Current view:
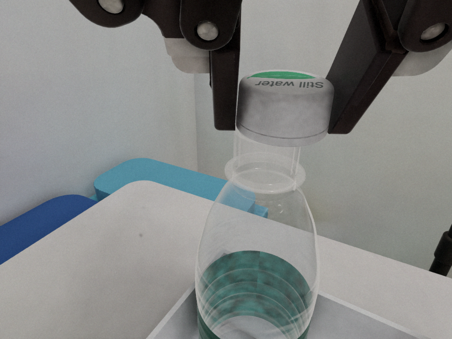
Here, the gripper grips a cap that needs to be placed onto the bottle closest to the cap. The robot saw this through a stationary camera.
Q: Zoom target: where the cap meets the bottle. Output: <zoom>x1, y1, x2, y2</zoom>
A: <zoom>180, 50, 330, 200</zoom>
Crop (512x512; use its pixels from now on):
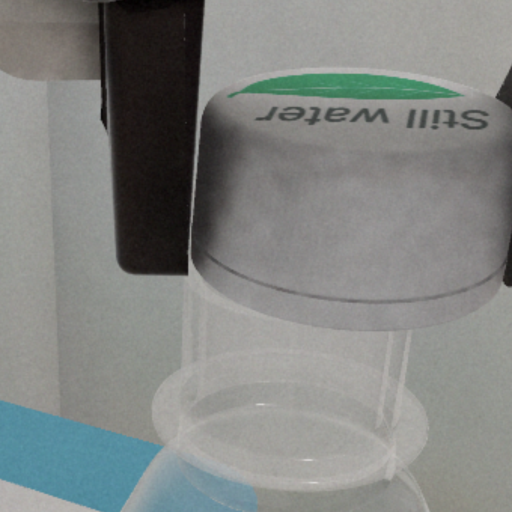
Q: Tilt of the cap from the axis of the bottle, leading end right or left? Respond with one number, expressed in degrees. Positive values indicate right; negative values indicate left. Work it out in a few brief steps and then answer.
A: Leading end at [343, 258]
10 mm back along its center line: [354, 167]
If it were straight, that would be at [353, 165]
The difference has a component of 1.4 px right
At about 10.01 px/mm, that's 1.4 / 10.01 = 0.1 mm
Its top leans asin(0.1 / 10) = 1° that way, so its leading end points left
Answer: -1
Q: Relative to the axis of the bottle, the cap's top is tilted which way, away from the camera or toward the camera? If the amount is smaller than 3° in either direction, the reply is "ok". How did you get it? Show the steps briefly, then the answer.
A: If it were straight, the cap would be seen about 70° from end-on
It's seen about 66° from end-on
Its top leans 70 - 66 = 4° toward the camera, so its leading end points away from the camera
Answer: toward
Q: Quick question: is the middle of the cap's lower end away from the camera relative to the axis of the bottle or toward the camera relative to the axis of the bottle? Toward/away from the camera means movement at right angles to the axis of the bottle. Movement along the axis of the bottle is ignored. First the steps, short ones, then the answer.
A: Leading end at [343, 258], bottle at [299, 274]
Gap along the axis ≈ 2.6 mm
Pushed straight on, it lands at [340, 281]
Its miss has a component of 3.7 px toward the camera
Scale that way ≈ 3.4 px/mm
Offset = 3.7 / 3.4 = 1.1 mm
Answer: toward
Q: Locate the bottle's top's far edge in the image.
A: [305, 235]
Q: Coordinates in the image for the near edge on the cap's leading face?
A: [339, 331]
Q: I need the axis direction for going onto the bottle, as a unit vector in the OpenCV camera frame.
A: [-0.01, 0.87, 0.49]
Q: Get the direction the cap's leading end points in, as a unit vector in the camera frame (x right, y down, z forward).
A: [-0.01, 0.84, 0.55]
